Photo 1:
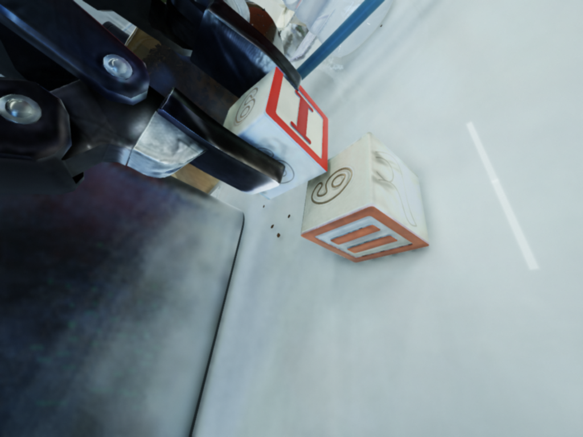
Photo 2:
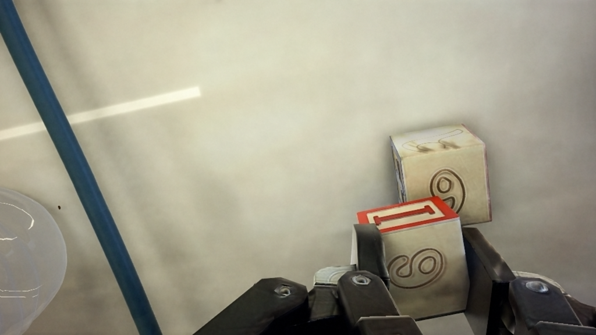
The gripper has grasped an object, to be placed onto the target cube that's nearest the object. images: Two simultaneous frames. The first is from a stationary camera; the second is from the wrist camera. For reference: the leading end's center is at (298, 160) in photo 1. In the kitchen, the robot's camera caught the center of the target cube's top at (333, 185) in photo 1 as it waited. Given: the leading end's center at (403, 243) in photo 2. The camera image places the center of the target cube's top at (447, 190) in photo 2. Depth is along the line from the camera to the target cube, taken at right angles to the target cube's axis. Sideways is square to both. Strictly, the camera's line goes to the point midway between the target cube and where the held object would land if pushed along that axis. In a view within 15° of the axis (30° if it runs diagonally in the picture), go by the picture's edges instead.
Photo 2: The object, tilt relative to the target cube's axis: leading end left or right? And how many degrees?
4° left
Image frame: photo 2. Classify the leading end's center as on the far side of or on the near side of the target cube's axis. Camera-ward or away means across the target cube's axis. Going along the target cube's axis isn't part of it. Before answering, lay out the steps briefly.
Photo 2: leading end at (403, 243), target cube at (447, 190)
Photo 1: leading end at (298, 160), target cube at (333, 185)
Let g be the gap along the axis, d the offset away from photo 2's camera, and s the offset to the right in photo 2
s ≈ -22.3 mm
In photo 2 it looks 7.8 mm out along the axis: 0.42 g + 0.9 d + 0.13 s = 7.8
In photo 1 it looks 17.9 mm out along the axis: 0.84 g + 0.21 d - 0.5 s = 17.9
Solving: g = 5.7 mm, d = 9.2 mm
=> far side
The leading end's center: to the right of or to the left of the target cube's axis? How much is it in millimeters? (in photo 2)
22.3 mm left
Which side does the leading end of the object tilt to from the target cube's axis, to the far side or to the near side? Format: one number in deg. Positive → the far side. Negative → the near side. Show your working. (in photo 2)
If it were straight, the object would be seen about 28° from end-on
It's seen about 20° from end-on
Its rear end leans 28 - 20 = 8° to the near side, so its leading end points to the far side
=> 8
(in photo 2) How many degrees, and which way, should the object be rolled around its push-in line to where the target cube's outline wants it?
2° clockwise.
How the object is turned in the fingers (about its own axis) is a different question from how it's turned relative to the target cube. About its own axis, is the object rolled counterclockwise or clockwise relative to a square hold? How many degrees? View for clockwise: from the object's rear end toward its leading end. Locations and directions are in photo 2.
13° counterclockwise
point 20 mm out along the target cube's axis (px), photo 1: (287, 153)
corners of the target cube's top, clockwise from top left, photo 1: (308, 172), (370, 130), (372, 205), (298, 236)
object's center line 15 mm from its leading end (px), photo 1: (272, 138)
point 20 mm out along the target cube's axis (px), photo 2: (462, 212)
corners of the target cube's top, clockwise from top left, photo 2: (399, 157), (487, 143), (492, 222), (409, 234)
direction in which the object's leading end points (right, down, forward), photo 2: [0.04, -0.16, 0.99]
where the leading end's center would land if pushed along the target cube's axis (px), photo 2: (401, 237)
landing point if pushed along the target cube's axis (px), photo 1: (308, 167)
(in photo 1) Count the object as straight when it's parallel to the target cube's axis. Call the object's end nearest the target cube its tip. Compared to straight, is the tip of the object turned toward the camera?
No
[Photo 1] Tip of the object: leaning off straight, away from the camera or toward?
Away
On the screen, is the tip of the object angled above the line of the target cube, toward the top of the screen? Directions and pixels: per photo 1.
No
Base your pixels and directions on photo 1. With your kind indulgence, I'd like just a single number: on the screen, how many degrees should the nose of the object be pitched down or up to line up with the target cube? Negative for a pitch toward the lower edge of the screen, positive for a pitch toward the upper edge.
+5°
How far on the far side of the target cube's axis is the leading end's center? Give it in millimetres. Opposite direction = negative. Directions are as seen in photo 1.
24.1
